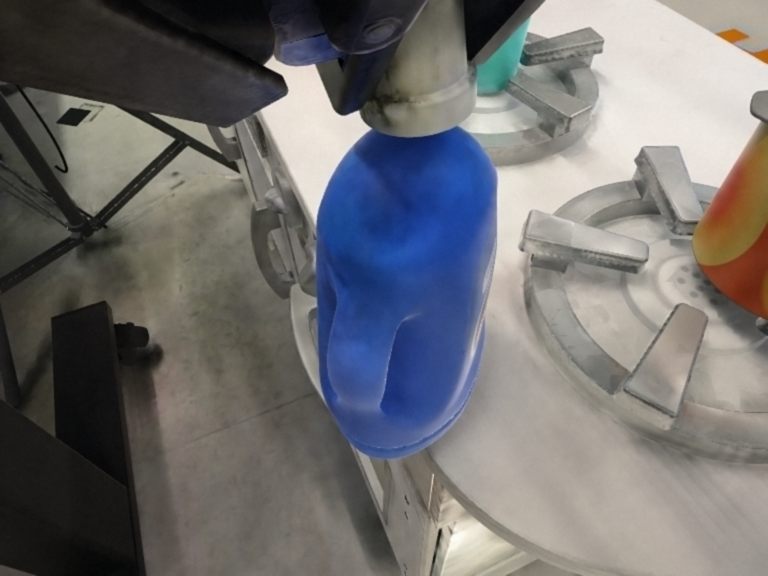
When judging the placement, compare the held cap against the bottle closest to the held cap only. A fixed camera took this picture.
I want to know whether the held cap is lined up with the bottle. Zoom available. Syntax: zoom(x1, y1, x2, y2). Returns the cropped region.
zoom(310, 0, 520, 210)
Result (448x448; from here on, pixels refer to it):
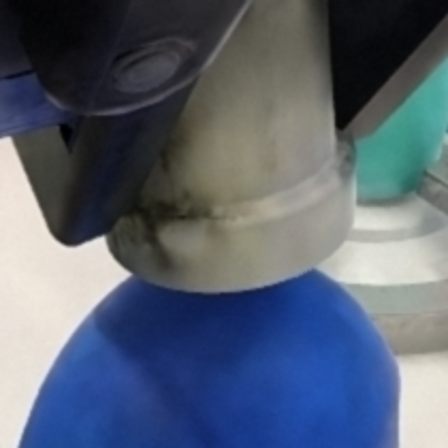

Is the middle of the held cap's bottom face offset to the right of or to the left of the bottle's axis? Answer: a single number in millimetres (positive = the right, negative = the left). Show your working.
Bottom at (228, 223), bottle at (206, 299)
Gap along the axis ≈ 4.7 mm
Pushed straight on, it lands at (228, 263)
Its miss has a component of 20.6 px to the right
Scale that way ≈ 9.67 px/mm
Offset = 20.6 / 9.67 = 2.1 mm
So: 2.1

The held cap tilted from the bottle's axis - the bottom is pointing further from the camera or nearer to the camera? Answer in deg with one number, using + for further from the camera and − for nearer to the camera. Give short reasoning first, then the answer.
If it were straight, the held cap would be seen about 58° from end-on
It's seen about 60° from end-on
Its upper end leans 60 - 58 = 2° further from the camera, so its bottom points nearer to the camera
So: -2

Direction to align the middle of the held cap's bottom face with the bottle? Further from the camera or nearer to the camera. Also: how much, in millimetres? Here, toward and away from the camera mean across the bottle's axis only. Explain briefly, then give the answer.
Bottom at (228, 223), bottle at (206, 299)
Gap along the axis ≈ 4.7 mm
Pushed straight on, it lands at (228, 263)
Its miss has a component of 35.8 px further from the camera
Scale that way ≈ 5.8 px/mm
Offset = 35.8 / 5.8 = 6.2 mm
So: 6.2 mm nearer
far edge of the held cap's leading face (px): (229, 161)
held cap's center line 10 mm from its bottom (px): (221, 127)
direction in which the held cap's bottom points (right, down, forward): [0.12, 0.65, 0.75]
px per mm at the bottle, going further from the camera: 6.0
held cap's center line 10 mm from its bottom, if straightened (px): (231, 128)
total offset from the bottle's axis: 6.5 mm
